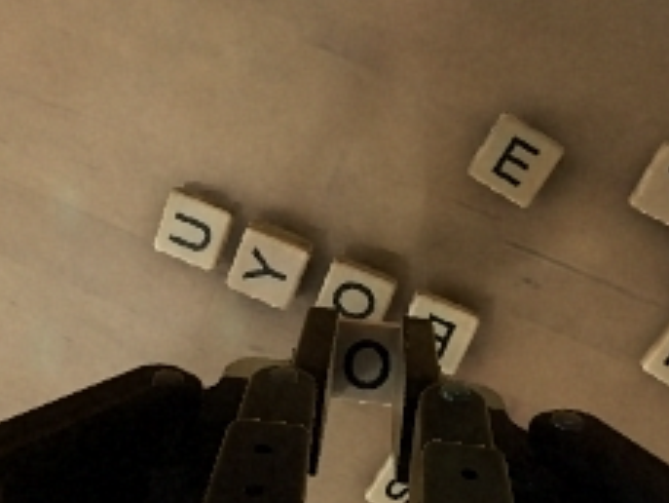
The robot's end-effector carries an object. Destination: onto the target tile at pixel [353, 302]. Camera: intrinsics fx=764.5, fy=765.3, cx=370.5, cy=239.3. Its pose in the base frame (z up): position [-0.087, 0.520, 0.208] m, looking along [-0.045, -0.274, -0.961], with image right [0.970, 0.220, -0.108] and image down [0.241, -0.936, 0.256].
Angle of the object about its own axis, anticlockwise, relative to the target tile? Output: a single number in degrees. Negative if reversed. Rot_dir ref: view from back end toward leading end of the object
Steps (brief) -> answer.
Across its leading end, its midline runs from x=327, y=354 to x=406, y=363
Matched to the target tile, that would run from x=330, y=343 to x=404, y=374
So it's rolled about 16° anticlockwise
Final answer: +16
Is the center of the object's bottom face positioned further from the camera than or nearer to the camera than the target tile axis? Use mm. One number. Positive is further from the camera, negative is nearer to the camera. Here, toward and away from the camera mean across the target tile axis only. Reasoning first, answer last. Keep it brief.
Leading end at x=367, y=359, target tile at x=353, y=302
Gap along the axis ≈ 31.0 mm
Pushed straight on, it lands at x=379, y=313
Its miss has a component of 2.4 px further from the camera
Scale that way ≈ 3.4 px/mm
Offset = 2.4 / 3.4 = 0.7 mm
Final answer: +0.7
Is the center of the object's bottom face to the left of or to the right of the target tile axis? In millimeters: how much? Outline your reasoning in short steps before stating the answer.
Leading end at x=367, y=359, target tile at x=353, y=302
Gap along the axis ≈ 31.0 mm
Pushed straight on, it lands at x=379, y=313
Its miss has a component of 28.8 px to the right
Scale that way ≈ 3.62 px/mm
Offset = 28.8 / 3.62 = 8.0 mm
Final answer: 8.0 mm right
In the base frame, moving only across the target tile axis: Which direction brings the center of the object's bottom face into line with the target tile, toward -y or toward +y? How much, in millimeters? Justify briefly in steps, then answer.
Move to the right ≈ -7.9 mm, along [1.00, -0.08, 0.00]
Move further from the camera ≈ -0.7 mm, along [-0.08, -1.00, 0.00]
y: -7.9 × -0.08 + -0.7 × -1.0 = 1.3 mm
Final answer: 1.3 mm +y
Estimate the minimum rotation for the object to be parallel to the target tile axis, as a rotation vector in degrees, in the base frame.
[9, -1, 0]
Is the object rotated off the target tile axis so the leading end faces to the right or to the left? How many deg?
Can't tell exactly from this view: probably between 19° left and 9° right. I'd look again from closer, or from another side.
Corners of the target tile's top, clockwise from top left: x=333, y=258, x=398, y=284, x=372, y=344, x=309, y=318
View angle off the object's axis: 15°
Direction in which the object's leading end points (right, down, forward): [0.05, -0.11, 0.99]
